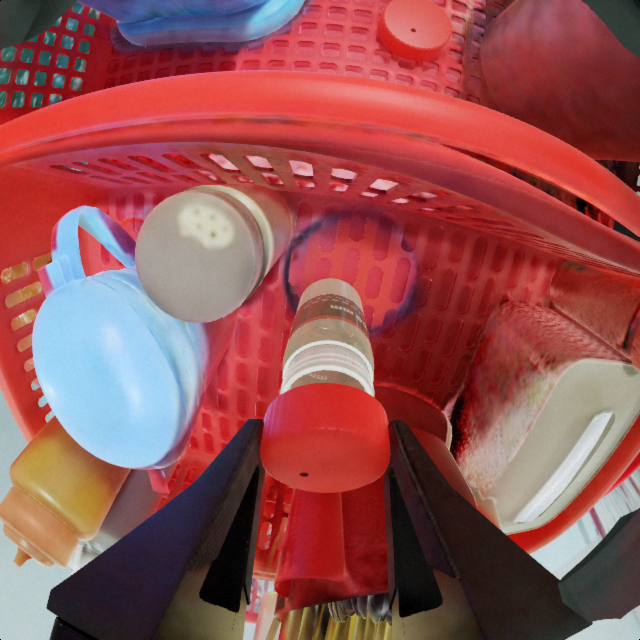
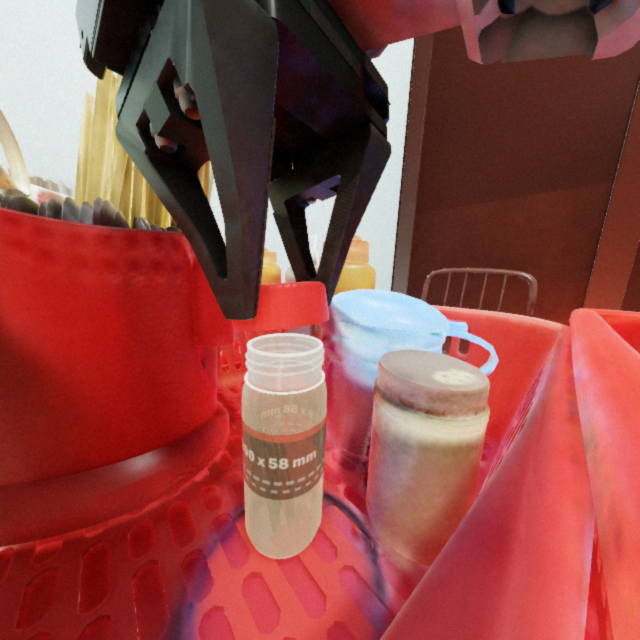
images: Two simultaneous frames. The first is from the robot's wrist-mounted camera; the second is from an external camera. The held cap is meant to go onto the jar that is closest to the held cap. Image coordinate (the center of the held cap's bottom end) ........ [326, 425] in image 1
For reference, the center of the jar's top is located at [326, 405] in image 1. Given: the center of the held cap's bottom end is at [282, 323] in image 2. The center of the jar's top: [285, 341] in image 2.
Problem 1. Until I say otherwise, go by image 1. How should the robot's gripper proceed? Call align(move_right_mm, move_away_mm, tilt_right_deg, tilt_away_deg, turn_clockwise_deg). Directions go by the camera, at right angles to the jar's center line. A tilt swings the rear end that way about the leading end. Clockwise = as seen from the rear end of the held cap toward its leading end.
align(0.0, -2.3, -1, -9, 0)
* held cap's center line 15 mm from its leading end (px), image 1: [325, 462]
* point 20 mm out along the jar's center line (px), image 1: [325, 445]
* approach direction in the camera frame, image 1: [0.04, -0.41, 0.91]
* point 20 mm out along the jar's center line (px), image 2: [286, 298]
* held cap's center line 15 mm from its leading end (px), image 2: [279, 290]
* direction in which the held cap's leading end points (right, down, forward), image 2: [0.09, 0.99, 0.10]
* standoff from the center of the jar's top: 8.4 mm
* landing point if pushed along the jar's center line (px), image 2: [282, 340]
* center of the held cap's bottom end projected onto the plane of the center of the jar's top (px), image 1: [326, 410]
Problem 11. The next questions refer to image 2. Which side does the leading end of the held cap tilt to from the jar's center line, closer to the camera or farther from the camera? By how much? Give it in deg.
closer, 6 deg
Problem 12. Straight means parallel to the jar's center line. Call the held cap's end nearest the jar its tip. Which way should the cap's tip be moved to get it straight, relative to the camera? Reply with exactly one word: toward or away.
away
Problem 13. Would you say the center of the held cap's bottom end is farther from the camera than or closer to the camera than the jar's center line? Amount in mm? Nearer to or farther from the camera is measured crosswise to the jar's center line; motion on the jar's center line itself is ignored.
farther, 1.8 mm
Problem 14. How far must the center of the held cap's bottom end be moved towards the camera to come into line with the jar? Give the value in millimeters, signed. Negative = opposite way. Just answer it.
1.8
